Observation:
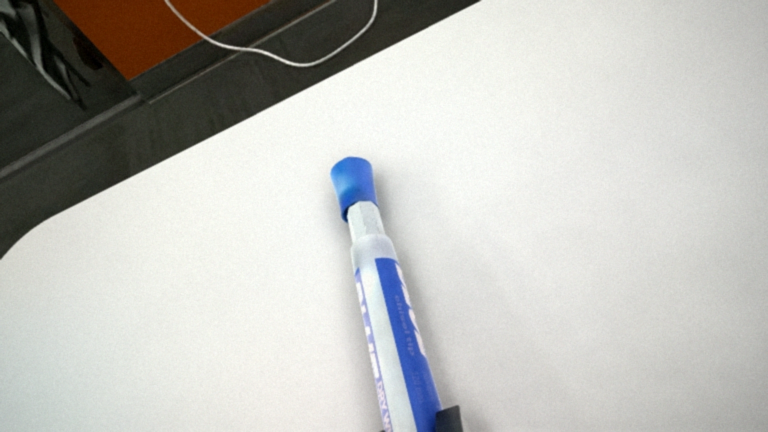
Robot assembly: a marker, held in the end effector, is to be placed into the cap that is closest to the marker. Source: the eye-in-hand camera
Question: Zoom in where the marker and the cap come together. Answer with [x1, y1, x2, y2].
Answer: [300, 170, 440, 310]
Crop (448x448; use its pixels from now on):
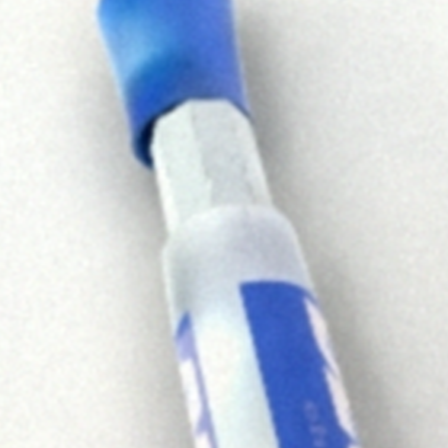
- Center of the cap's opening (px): (193, 138)
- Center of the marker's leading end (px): (200, 134)
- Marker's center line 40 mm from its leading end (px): (264, 395)
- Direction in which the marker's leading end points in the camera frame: [-0.20, -0.72, 0.66]
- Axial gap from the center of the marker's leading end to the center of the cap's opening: 1.1 mm
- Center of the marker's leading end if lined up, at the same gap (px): (194, 144)
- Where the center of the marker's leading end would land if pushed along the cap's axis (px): (198, 127)
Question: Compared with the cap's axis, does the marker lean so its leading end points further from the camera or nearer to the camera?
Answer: Further
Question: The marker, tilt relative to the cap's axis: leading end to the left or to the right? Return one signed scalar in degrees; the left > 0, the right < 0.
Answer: 1.0
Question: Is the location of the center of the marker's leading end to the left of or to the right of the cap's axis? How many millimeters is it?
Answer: Right, 1.0 mm
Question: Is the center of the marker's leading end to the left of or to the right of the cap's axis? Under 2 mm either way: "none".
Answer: none
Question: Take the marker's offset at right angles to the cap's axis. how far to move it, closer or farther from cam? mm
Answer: farther, 1.8 mm
